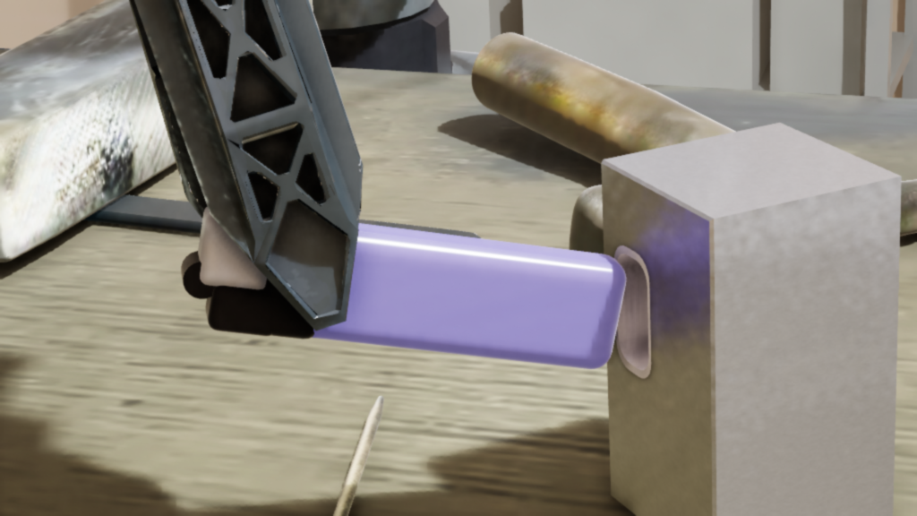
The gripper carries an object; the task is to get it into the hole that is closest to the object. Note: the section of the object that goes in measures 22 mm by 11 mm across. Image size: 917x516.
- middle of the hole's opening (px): (632, 312)
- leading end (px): (616, 314)
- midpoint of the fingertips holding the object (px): (320, 324)
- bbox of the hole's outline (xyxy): [616, 253, 648, 370]
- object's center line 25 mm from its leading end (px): (491, 299)
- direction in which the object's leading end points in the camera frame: [0.97, 0.12, 0.21]
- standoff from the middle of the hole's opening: 4 mm
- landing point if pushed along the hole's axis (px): (633, 309)
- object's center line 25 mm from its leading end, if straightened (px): (500, 342)
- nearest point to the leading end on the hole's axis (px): (615, 316)
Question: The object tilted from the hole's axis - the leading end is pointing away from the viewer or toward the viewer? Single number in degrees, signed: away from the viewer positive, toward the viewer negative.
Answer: -9
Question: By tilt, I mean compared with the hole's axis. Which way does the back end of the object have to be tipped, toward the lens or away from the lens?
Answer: Toward the lens
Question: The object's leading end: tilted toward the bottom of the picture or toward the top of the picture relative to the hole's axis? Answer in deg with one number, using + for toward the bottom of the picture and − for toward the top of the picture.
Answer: 20
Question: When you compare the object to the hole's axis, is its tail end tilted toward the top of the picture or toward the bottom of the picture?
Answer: up
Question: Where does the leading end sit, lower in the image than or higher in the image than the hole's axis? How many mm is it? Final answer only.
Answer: 0 mm
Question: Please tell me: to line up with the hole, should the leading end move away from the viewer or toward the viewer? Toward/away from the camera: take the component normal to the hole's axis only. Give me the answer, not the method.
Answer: away
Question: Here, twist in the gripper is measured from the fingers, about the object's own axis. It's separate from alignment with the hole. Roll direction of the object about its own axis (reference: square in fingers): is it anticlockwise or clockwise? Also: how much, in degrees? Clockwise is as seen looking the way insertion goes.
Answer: 7 deg clockwise
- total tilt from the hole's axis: 21 deg
